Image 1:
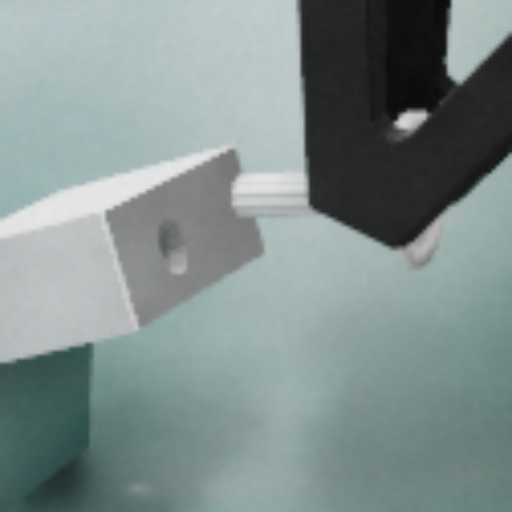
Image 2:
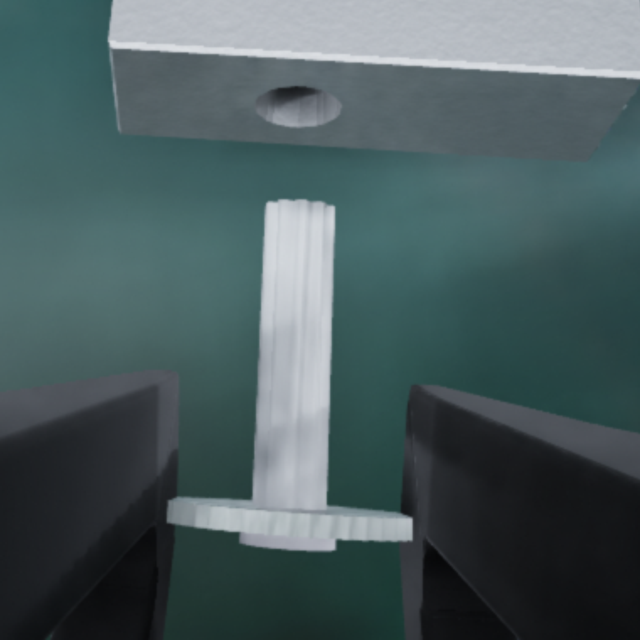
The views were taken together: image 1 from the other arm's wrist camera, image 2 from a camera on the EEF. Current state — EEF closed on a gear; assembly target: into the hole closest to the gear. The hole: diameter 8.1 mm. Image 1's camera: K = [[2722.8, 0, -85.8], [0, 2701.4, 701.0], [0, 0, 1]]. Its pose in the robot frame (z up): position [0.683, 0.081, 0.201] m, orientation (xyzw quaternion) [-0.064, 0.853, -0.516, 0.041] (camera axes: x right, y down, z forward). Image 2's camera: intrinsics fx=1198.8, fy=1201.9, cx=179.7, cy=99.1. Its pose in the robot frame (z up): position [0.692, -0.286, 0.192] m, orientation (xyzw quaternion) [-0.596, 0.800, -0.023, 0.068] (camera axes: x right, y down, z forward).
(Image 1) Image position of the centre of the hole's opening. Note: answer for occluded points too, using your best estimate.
(173, 246)

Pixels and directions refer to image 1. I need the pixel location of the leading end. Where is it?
(240, 196)

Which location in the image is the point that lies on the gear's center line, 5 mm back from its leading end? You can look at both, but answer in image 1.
(274, 195)

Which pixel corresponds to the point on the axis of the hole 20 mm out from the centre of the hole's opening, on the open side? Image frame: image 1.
(300, 214)

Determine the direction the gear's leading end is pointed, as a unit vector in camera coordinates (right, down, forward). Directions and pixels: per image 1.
[-0.87, -0.06, 0.49]

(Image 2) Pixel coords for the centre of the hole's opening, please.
(297, 107)

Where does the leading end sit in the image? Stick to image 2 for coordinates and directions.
(300, 206)

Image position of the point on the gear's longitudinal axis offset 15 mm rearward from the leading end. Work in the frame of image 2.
(293, 386)

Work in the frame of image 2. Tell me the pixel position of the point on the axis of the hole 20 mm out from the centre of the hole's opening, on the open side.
(292, 312)

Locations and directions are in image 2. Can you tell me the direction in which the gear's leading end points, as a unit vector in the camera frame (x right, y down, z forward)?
[0.06, -0.96, 0.28]

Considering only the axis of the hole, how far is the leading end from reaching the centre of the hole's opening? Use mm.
12.0 mm

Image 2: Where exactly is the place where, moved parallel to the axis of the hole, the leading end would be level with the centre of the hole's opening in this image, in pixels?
(303, 84)

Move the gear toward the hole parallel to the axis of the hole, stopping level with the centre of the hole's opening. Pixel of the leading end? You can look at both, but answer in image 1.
(164, 215)

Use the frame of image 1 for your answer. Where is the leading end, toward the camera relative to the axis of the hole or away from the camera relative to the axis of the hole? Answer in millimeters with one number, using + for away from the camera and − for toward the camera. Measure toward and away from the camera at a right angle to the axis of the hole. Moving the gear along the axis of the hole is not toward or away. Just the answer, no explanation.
-0.4

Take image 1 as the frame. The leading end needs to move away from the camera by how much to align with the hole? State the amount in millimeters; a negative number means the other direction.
0.4

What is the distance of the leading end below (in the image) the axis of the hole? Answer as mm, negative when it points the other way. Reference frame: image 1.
-4.5

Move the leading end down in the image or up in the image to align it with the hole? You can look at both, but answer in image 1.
down

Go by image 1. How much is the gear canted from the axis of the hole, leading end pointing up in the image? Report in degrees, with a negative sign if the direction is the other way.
12

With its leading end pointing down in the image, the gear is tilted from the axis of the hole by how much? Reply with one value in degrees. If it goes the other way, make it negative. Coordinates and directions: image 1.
-12

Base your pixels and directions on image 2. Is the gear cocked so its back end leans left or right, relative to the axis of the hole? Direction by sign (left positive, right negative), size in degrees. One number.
1

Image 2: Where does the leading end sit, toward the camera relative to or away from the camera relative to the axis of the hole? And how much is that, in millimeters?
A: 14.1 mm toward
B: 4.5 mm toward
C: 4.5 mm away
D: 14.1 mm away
B

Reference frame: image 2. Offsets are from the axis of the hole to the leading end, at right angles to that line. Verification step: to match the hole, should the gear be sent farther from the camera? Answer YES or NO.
YES
